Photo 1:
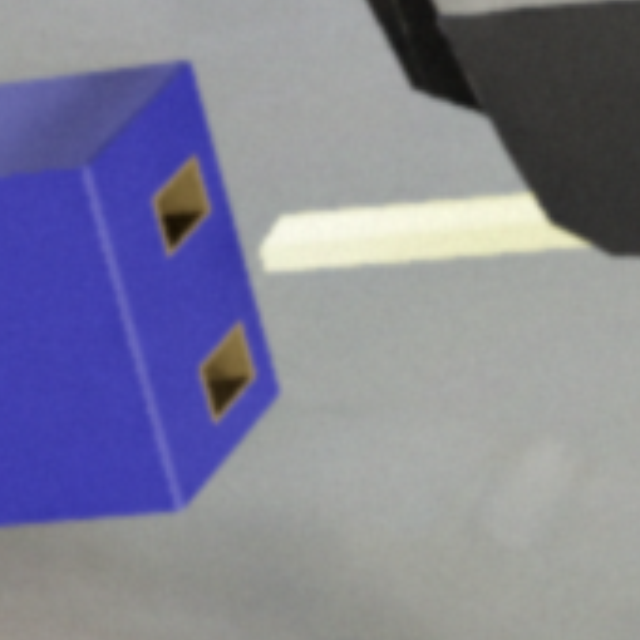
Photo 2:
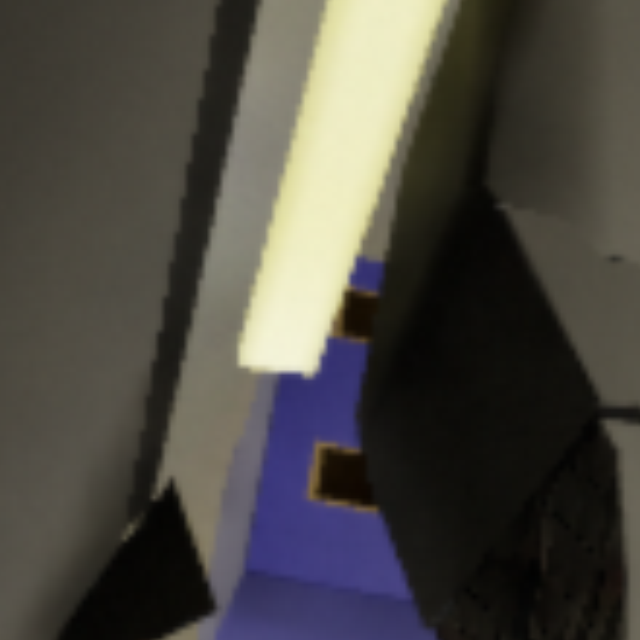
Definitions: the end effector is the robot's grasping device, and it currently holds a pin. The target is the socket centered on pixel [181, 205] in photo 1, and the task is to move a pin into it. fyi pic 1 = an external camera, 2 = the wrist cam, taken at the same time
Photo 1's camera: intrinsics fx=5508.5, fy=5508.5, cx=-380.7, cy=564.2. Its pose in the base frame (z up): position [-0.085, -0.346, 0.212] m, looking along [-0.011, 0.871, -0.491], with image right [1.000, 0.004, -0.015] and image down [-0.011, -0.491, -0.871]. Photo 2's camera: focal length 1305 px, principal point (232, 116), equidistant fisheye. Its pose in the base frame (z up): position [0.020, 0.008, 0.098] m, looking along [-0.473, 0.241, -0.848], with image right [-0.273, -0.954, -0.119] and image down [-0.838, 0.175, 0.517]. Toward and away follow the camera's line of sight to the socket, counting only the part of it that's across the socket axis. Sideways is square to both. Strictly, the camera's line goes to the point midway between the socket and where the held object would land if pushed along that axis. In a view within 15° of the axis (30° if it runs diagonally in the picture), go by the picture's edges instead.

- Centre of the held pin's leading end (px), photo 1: (274, 243)
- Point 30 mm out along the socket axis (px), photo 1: (559, 161)
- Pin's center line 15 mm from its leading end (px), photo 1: (459, 227)
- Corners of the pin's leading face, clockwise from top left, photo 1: (282, 215), (288, 236), (266, 271), (259, 250)
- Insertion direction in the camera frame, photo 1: [-0.85, 0.07, 0.52]
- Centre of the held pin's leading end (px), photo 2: (277, 358)
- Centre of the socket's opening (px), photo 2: (370, 481)
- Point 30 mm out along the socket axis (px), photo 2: (493, 250)
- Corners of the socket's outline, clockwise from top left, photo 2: (323, 446), (424, 466), (419, 516), (315, 497)
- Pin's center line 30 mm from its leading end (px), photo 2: (362, 77)
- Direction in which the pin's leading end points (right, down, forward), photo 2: [-0.13, 0.65, 0.75]
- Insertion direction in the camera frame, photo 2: [-0.13, 0.63, 0.76]
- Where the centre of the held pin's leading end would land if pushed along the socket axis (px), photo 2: (271, 374)
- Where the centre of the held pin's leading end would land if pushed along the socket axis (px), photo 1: (244, 246)

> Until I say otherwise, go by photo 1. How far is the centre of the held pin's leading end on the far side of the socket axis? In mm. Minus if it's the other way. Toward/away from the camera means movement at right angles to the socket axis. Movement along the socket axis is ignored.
10.3

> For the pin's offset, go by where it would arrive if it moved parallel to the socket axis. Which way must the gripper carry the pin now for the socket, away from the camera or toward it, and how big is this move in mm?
Toward the camera, 10.3 mm.

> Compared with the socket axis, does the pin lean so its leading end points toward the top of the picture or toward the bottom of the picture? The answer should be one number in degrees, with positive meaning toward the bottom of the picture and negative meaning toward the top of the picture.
-1

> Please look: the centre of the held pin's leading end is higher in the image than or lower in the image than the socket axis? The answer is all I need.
Lower

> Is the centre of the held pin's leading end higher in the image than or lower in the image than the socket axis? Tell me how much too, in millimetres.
Lower, 3.6 mm

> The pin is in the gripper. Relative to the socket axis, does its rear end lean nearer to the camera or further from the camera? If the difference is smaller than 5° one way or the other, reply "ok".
ok

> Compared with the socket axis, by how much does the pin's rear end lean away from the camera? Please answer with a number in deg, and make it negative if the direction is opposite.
1

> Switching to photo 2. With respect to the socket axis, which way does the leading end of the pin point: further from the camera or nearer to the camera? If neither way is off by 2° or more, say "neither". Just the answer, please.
neither

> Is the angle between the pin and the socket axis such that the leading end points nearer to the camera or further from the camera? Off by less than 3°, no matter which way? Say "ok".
ok
